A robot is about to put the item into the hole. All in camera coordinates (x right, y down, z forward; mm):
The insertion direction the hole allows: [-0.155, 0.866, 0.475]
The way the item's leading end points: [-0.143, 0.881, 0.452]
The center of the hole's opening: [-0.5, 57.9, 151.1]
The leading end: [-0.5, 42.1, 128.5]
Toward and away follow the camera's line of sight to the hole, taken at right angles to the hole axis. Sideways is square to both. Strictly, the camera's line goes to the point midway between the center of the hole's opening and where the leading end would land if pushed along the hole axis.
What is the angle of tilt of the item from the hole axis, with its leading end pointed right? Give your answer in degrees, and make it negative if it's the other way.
1
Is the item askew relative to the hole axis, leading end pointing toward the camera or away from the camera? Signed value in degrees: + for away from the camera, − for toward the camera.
-1
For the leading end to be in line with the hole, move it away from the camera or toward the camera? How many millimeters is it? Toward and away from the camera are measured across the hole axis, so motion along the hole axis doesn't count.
Away, 12.8 mm
